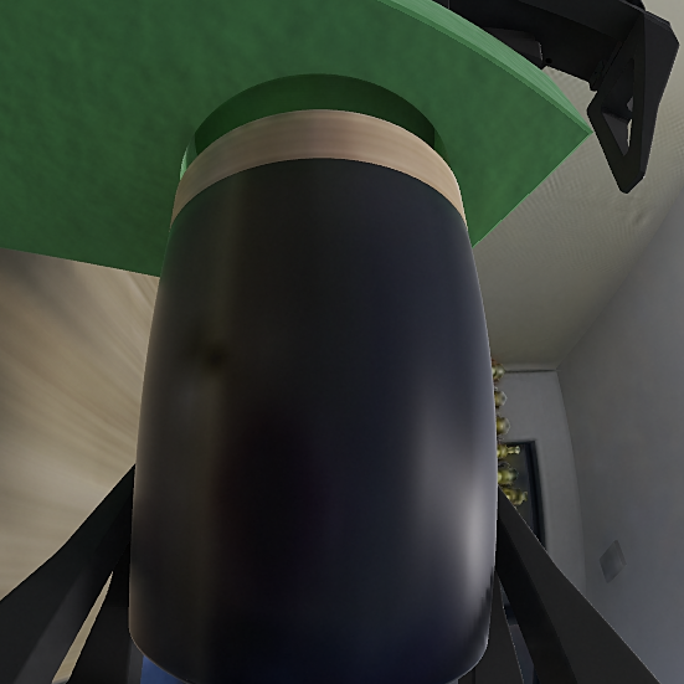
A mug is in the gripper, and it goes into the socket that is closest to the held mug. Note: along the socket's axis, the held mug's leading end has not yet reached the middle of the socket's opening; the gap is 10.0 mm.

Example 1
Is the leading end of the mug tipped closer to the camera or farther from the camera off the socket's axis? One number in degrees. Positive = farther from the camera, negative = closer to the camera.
-10

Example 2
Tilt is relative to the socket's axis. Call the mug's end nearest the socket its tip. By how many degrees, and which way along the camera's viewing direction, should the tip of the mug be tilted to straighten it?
10° away from the camera

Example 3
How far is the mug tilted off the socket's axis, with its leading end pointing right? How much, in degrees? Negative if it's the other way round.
0

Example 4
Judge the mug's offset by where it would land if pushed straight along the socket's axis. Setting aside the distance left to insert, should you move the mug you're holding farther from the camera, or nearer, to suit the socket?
Farther

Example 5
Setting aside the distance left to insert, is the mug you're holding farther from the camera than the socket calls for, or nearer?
Nearer
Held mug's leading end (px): [317, 212]
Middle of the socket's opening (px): [315, 197]
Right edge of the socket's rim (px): [450, 202]
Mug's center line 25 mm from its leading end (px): [318, 293]
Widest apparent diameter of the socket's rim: 271 px
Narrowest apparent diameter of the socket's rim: 205 px
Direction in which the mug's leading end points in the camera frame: [0.05, -0.96, 0.27]
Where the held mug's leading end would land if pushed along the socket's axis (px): [316, 188]
